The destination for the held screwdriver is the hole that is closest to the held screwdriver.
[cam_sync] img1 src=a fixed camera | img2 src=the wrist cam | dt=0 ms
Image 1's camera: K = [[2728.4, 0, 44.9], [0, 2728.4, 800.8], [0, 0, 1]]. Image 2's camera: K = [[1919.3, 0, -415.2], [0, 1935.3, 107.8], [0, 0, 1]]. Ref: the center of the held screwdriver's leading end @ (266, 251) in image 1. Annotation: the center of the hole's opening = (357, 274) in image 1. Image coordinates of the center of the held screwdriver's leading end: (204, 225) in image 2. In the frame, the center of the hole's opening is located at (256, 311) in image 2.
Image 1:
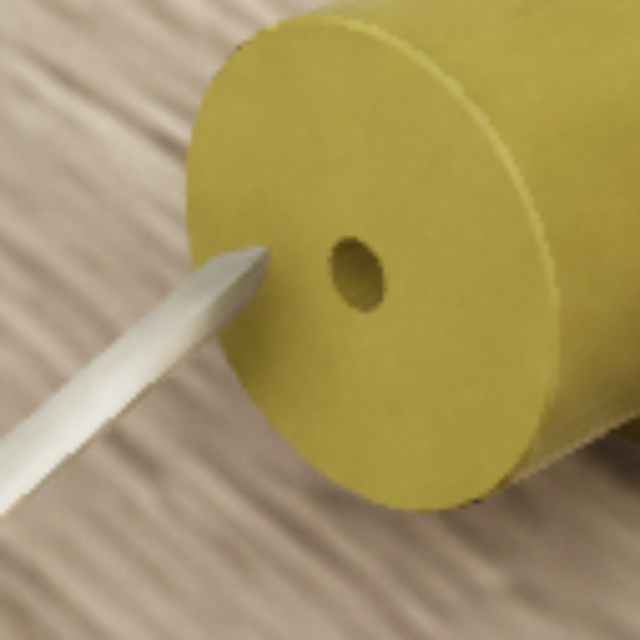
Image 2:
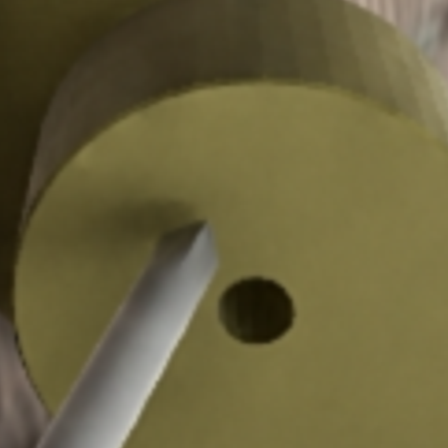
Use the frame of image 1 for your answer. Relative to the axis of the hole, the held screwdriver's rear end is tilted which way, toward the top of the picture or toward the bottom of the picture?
down
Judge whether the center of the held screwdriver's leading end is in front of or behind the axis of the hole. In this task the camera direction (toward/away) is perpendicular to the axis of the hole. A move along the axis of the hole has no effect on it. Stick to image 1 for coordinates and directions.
behind
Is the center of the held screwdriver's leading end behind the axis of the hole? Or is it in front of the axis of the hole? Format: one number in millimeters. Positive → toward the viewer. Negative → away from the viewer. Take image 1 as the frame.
-7.9
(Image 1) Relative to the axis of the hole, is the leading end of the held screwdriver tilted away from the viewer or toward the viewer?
toward
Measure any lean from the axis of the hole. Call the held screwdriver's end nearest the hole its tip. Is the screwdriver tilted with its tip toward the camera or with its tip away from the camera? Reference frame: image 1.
It's tilted 9° with its tip toward the camera.
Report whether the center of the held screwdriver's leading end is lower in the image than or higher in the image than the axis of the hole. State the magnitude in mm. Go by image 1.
higher, 4.8 mm
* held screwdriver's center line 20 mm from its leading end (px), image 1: (97, 398)
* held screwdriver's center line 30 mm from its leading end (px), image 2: (93, 425)
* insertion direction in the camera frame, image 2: [0.29, -0.32, 0.90]
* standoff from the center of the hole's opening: 1.2 mm
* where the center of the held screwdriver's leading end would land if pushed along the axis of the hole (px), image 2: (204, 220)
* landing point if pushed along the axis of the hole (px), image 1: (276, 246)
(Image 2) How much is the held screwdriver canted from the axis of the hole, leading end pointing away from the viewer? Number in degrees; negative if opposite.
-7
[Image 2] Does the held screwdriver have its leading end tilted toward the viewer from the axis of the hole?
yes
